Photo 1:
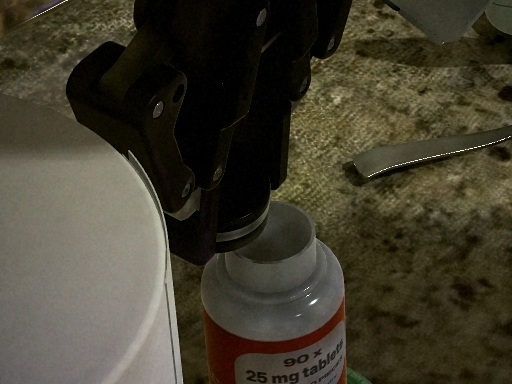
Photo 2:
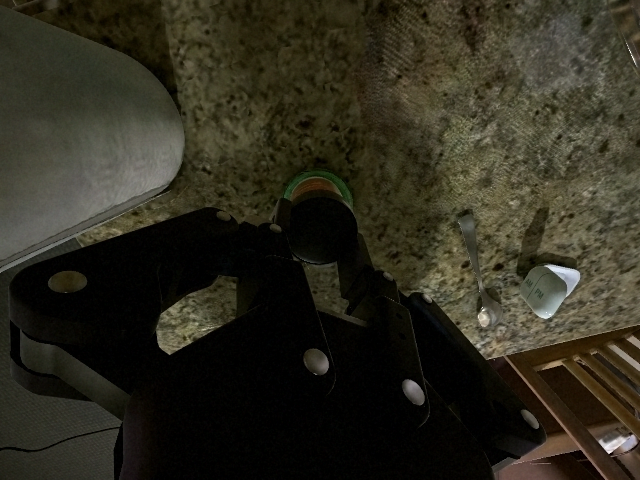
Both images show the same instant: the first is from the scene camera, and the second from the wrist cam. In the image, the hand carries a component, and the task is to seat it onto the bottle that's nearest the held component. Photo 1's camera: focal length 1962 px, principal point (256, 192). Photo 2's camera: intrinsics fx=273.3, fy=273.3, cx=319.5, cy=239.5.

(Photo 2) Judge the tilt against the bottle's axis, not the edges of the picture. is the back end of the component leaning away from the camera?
yes

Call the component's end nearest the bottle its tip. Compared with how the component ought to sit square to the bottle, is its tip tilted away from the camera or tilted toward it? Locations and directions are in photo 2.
Toward it

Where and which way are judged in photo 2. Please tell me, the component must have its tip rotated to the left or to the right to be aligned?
To the left.

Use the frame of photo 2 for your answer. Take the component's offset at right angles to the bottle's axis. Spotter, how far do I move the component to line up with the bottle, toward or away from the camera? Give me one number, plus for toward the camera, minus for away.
-19.8 mm

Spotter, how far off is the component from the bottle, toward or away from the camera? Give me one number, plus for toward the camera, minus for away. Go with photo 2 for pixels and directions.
+19.8 mm
